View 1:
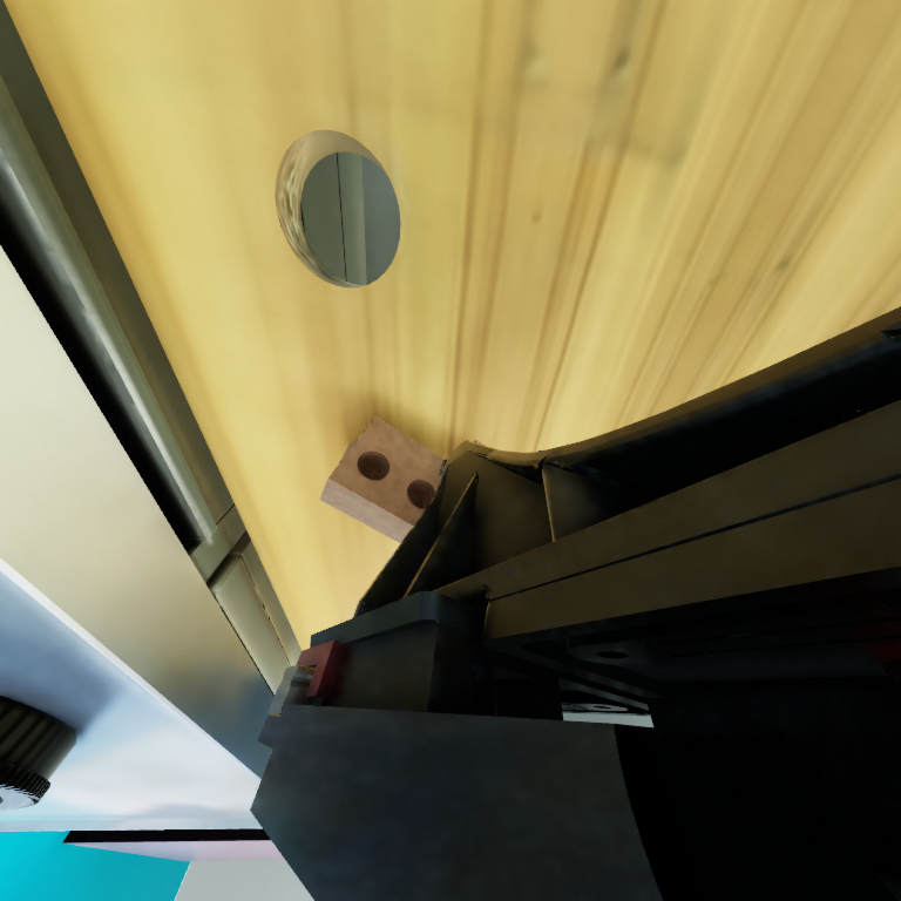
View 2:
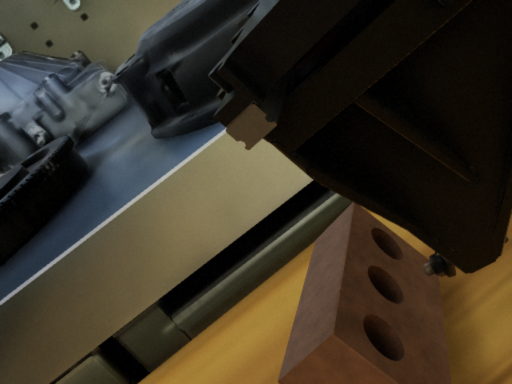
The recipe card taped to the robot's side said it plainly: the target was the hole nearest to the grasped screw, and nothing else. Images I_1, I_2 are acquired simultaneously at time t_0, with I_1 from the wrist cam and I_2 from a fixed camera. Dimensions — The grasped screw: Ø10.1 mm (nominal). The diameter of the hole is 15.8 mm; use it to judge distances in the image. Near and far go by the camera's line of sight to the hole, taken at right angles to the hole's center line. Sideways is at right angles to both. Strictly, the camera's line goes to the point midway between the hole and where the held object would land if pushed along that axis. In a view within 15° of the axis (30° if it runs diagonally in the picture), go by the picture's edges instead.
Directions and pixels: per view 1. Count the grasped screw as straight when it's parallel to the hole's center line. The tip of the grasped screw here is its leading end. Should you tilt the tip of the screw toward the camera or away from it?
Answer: away

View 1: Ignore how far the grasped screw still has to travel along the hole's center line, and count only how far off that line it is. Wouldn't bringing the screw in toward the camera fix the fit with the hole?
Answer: Yes

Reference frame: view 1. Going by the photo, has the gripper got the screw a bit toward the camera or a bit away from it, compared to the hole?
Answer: A bit away from the camera, 5.1 mm.
